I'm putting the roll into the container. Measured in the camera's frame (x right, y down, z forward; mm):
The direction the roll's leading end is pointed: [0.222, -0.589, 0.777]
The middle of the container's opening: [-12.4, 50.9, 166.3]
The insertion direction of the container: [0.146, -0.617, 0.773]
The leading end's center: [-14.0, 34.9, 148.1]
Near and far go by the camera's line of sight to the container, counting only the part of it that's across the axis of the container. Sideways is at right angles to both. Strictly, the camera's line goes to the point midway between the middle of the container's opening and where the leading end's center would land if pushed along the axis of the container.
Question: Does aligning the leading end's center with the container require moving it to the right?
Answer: yes
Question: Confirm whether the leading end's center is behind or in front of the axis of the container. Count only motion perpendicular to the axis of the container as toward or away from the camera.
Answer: in front
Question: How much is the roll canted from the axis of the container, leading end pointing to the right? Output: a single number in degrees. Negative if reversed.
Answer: +5
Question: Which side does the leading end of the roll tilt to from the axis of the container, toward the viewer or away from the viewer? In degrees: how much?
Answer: 0 degrees
